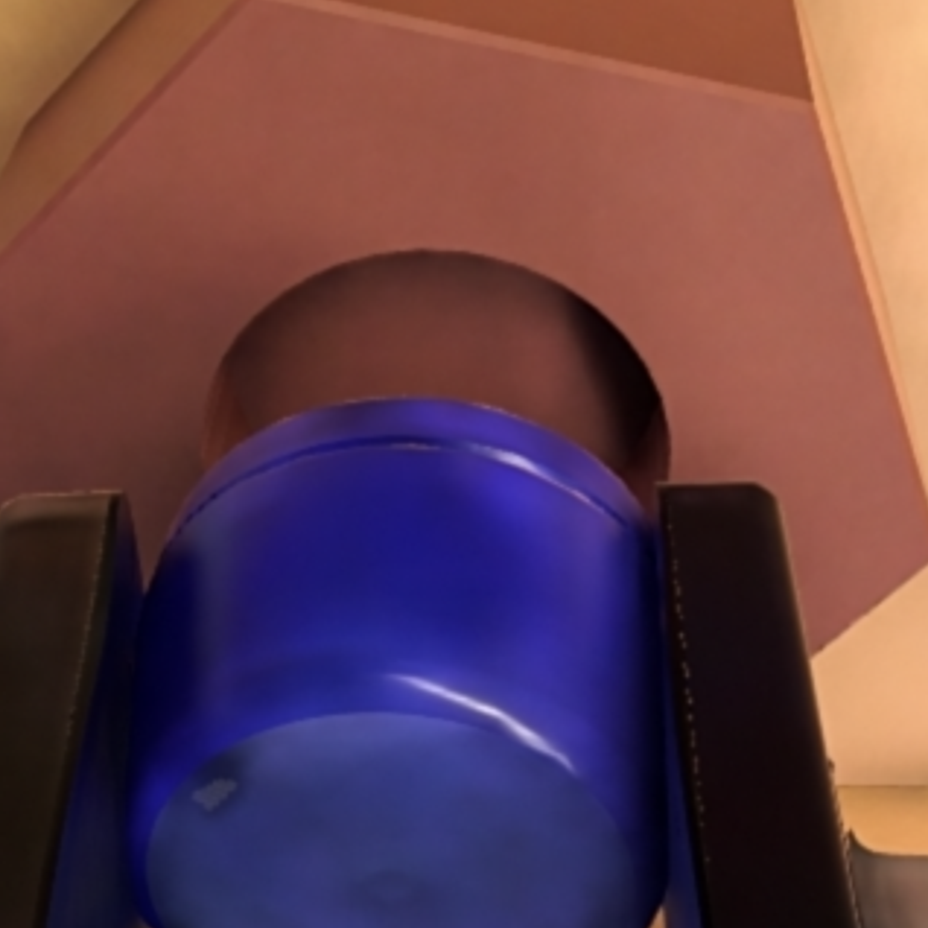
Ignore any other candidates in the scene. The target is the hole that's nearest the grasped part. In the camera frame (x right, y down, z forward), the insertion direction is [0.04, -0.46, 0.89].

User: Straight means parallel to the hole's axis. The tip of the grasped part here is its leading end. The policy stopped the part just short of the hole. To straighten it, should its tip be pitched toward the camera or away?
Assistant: Its tip should be pitched away from the camera.
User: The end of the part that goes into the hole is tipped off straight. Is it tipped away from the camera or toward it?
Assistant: toward
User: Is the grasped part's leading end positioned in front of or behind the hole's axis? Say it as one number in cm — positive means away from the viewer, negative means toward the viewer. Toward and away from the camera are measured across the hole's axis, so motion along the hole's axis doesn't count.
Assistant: -0.6
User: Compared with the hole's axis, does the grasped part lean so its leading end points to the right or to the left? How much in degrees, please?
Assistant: 1 degree left
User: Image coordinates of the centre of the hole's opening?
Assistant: x=435, y=456
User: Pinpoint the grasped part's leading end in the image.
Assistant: x=417, y=588
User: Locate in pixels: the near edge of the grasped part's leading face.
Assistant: x=440, y=388
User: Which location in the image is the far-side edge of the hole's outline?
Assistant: x=414, y=644
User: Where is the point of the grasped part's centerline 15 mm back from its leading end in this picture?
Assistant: x=399, y=785
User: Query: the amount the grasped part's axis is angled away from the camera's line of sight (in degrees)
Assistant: 43
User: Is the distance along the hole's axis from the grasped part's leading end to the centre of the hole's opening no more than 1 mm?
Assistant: no
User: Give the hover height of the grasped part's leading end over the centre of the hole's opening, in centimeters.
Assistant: 2.3
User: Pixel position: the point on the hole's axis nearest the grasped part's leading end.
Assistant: x=412, y=668
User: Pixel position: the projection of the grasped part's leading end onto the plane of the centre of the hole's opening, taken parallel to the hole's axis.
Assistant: x=440, y=383
